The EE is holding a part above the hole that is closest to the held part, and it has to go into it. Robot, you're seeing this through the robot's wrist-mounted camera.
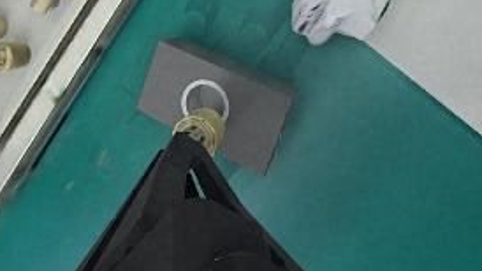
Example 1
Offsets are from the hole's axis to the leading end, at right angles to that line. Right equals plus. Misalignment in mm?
5 mm

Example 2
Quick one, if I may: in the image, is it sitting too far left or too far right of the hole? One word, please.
right

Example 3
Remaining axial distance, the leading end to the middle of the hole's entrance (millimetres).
11 mm

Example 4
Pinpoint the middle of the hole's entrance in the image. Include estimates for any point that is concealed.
(204, 105)

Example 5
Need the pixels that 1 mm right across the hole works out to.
1.7

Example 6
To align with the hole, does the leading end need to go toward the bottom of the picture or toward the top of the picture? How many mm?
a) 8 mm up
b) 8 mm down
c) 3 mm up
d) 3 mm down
a

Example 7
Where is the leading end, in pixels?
(206, 126)

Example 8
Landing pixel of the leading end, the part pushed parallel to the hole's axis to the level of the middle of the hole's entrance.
(213, 120)

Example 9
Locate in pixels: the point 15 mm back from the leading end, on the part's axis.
(197, 136)
